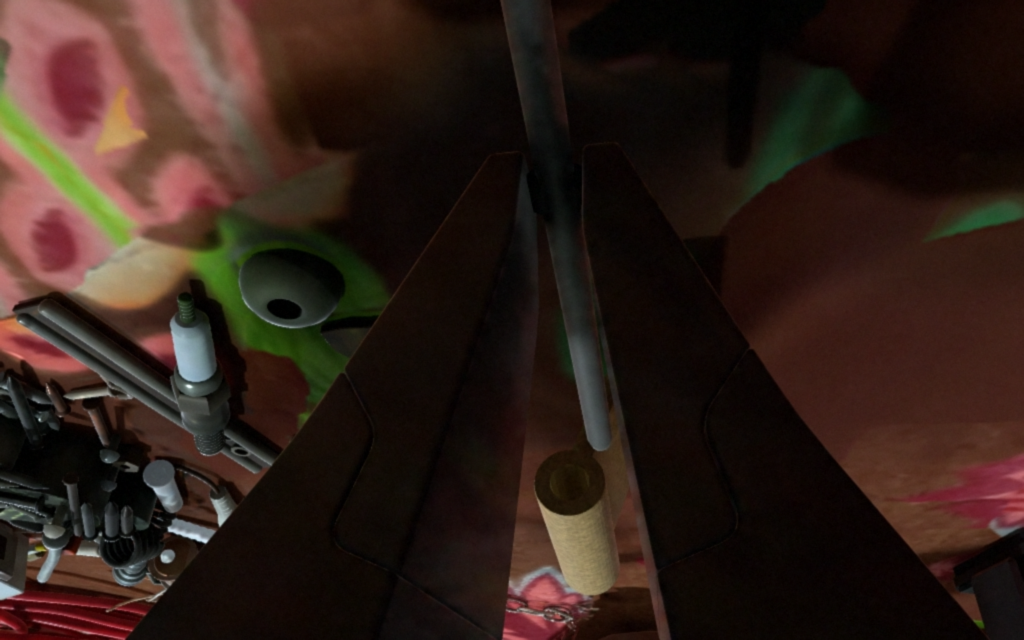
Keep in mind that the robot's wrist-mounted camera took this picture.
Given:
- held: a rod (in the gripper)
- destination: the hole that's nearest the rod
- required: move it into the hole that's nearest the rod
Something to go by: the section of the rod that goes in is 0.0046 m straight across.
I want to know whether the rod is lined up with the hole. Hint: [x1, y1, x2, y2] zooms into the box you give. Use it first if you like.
[510, 370, 720, 580]
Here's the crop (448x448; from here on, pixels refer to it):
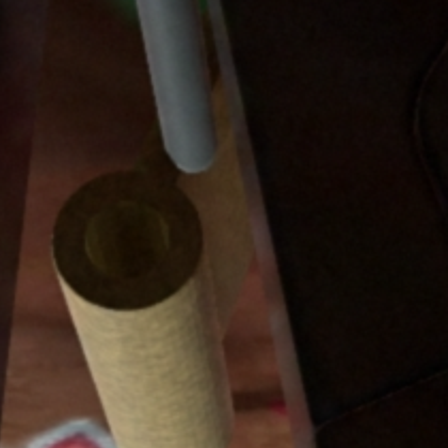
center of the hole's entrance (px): (126,238)
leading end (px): (195,162)
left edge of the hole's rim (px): (84,247)
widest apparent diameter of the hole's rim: 85 px
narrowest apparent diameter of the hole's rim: 77 px
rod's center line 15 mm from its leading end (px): (180,78)
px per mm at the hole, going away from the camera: 9.5
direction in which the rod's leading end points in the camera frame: [0.17, 0.57, 0.80]
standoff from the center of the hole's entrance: 21.0 mm
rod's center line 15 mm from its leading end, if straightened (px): (181,76)
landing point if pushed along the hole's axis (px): (210,260)
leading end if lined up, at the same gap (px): (101,139)

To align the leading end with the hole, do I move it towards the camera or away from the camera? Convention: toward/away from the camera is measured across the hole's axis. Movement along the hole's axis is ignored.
away
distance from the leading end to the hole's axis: 8.5 mm
